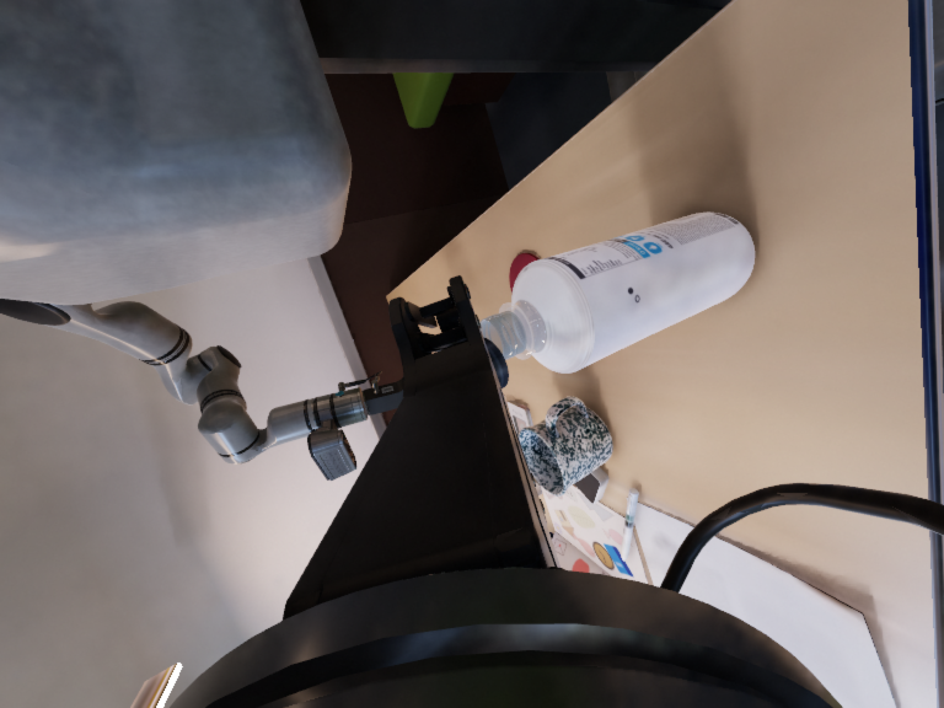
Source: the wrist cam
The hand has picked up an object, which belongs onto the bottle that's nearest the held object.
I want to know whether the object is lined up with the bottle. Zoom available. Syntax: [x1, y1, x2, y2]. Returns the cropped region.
[410, 290, 540, 420]
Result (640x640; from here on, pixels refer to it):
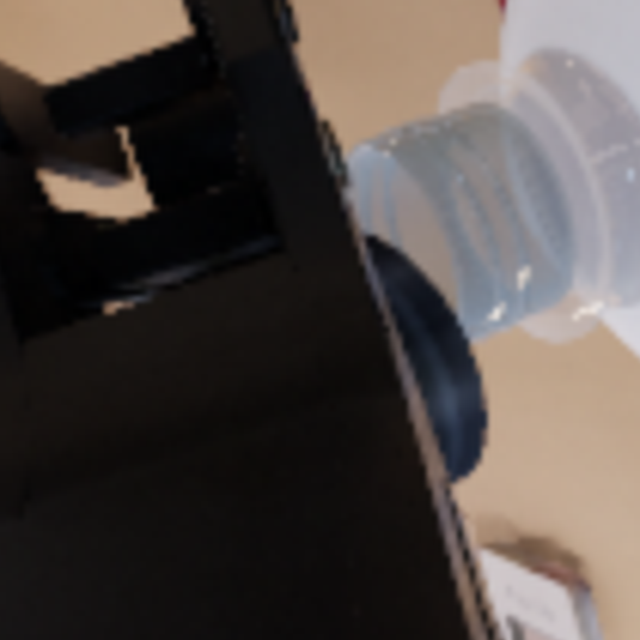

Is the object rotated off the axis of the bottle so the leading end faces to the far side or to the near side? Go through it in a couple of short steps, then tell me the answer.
Leading end at (389, 357)
10 mm back along its center line: (318, 396)
If it were straight, that would be at (309, 389)
The difference has a component of 4.6 px to the near side
At about 3.44 px/mm, that's 4.6 / 3.44 = 1.3 mm
Its tail end leans asin(1.3 / 10) = 7° that way, so its leading end points to the far side
Answer: far side

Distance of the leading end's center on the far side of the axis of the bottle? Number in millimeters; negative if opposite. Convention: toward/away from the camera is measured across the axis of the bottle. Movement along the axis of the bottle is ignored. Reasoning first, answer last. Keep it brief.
Leading end at (389, 357), bottle at (395, 250)
Gap along the axis ≈ 4.4 mm
Pushed straight on, it lands at (423, 343)
Its miss has a component of 8.6 px to the far side
Scale that way ≈ 4.0 px/mm
Offset = 8.6 / 4.0 = 2.2 mm
Answer: 2.2

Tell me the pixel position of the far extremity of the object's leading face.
(324, 381)

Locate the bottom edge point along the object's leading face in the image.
(452, 483)

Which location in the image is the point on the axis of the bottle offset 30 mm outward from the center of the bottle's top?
(143, 345)

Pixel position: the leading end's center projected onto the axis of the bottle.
(360, 263)
